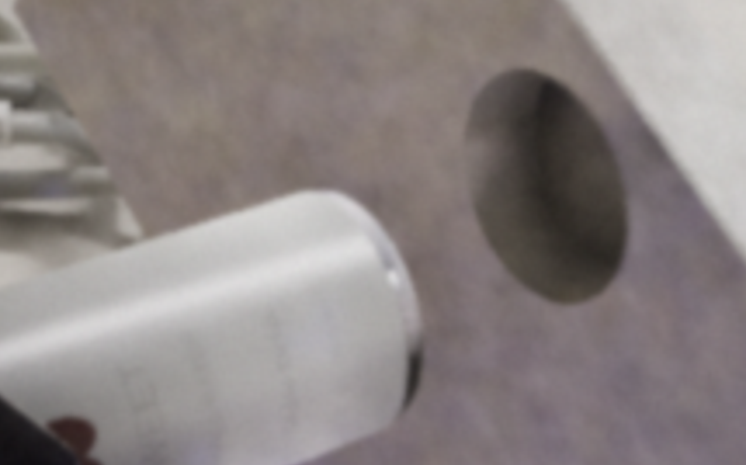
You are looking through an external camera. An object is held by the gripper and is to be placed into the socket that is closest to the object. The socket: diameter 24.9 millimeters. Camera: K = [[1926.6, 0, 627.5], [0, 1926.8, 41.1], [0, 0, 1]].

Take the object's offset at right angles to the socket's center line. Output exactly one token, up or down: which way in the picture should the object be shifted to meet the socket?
up

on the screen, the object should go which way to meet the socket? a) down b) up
b

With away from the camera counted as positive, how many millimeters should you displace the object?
-5.0 mm

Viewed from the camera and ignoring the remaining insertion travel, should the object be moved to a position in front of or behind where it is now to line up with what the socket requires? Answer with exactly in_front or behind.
in_front

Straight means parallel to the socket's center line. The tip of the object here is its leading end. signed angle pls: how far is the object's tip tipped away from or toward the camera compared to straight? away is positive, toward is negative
-4°

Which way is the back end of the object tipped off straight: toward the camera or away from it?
The back end is tipped away from the camera.
